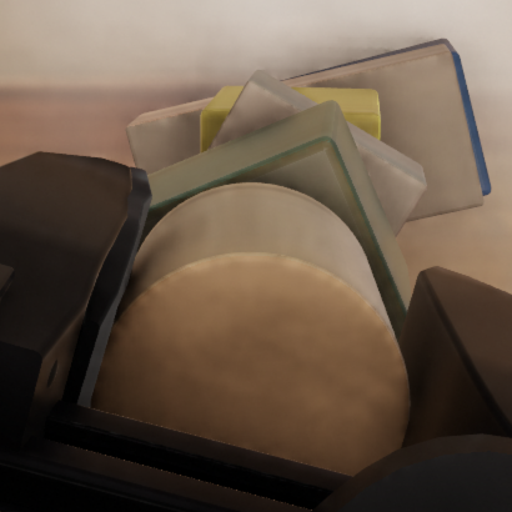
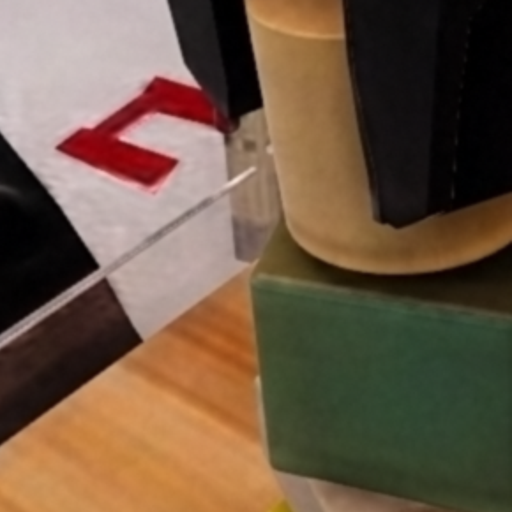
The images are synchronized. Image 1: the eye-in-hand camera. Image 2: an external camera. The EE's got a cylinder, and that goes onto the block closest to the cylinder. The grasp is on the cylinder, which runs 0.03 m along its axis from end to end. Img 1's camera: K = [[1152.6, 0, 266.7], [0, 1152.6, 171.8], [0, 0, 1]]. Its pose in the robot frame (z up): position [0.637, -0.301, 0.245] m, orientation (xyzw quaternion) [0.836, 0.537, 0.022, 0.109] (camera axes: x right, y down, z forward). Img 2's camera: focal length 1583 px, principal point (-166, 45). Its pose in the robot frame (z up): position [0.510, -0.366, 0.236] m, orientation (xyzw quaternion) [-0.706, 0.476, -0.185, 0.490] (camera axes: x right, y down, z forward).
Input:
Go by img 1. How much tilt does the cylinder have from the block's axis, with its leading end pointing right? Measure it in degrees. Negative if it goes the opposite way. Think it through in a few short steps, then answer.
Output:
Leading end at (251, 302)
30 mm back along its center line: (250, 407)
If it were straight, that would be at (218, 411)
The difference has a component of 29.4 px right
At about 11.48 px/mm, that's 29.4 / 11.48 = 2.6 mm
Its back end leans asin(2.6 / 30) = 5° that way, so its leading end points left
Answer: -5
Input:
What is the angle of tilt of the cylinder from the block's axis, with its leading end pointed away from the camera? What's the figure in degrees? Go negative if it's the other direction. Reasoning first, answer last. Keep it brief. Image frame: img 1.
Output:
Leading end at (251, 302)
30 mm back along its center line: (250, 407)
If it were straight, that would be at (218, 411)
The difference has a component of 12.5 px toward the camera
At about 10.67 px/mm, that's 12.5 / 10.67 = 1.2 mm
Its back end leans asin(1.2 / 30) = 2° that way, so its leading end points away from the camera
Answer: 2
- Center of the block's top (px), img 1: (255, 291)
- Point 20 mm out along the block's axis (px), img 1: (236, 353)
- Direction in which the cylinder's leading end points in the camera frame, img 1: [-0.01, -0.19, 0.98]
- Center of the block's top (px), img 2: (405, 229)
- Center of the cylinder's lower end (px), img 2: (408, 208)
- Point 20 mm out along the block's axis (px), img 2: (398, 85)
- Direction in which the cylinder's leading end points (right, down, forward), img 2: [0.27, 0.88, 0.38]
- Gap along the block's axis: 3.0 mm
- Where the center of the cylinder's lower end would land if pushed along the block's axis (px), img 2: (409, 228)
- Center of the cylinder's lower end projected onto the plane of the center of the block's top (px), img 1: (253, 294)
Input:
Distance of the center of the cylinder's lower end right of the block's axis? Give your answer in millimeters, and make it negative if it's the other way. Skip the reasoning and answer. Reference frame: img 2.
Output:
0.4
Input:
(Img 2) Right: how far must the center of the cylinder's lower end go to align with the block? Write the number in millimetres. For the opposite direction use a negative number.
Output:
-0.4
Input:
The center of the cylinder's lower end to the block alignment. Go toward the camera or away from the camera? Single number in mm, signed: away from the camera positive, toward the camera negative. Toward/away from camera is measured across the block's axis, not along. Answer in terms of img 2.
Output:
-0.2
